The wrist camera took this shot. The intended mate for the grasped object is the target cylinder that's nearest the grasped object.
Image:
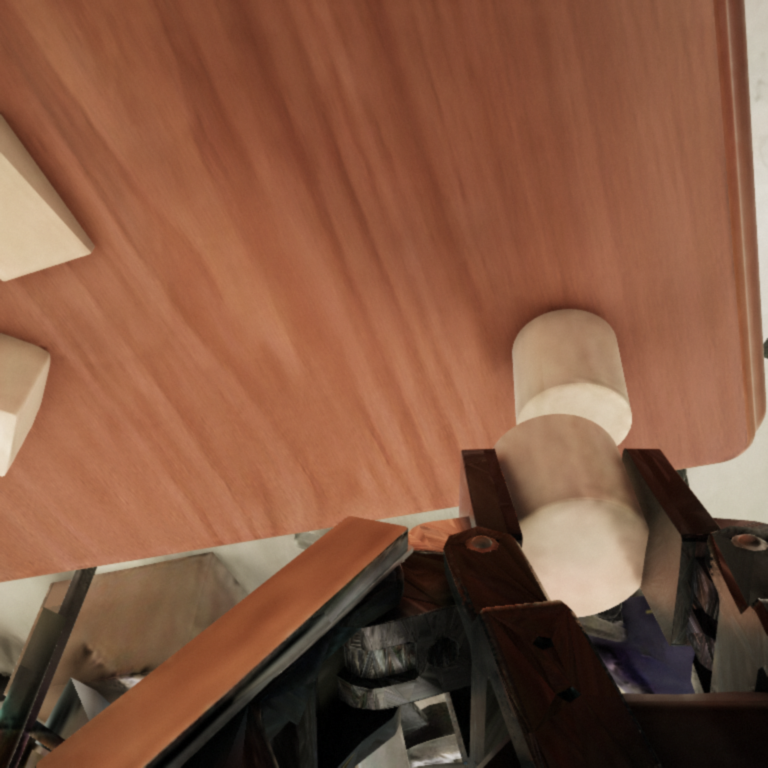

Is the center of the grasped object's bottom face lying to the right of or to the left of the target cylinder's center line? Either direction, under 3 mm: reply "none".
Left

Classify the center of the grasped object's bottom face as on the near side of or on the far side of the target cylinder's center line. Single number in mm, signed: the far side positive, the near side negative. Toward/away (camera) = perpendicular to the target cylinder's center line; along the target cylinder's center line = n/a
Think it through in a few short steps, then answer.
Leading end at (551, 469), target cylinder at (573, 425)
Gap along the axis ≈ 29.3 mm
Pushed straight on, it lands at (541, 378)
Its miss has a component of 50.4 px to the near side
Scale that way ≈ 2.89 px/mm
Offset = 50.4 / 2.89 = 17.4 mm
Answer: -17.4

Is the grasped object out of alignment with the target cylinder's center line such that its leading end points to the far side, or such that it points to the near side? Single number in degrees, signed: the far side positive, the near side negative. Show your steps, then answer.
Leading end at (551, 469)
20 mm back along its center line: (569, 529)
If it were straight, that would be at (560, 546)
The difference has a component of 13.6 px to the near side
At about 3.11 px/mm, that's 13.6 / 3.11 = 4.4 mm
Its back end leans asin(4.4 / 20) = 13° that way, so its leading end points to the far side
Answer: 13

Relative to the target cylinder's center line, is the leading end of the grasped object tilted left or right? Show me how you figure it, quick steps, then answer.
Leading end at (551, 469)
20 mm back along its center line: (569, 529)
If it were straight, that would be at (560, 546)
The difference has a component of 11.0 px right
At about 5.21 px/mm, that's 11.0 / 5.21 = 2.1 mm
Its back end leans asin(2.1 / 20) = 6° that way, so its leading end points left
Answer: Left
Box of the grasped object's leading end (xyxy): [484, 412, 619, 522]
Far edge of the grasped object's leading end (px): (560, 522)
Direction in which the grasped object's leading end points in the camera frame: [0.01, -0.48, 0.87]
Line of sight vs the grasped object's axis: 36°
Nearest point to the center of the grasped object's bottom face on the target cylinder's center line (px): (587, 517)
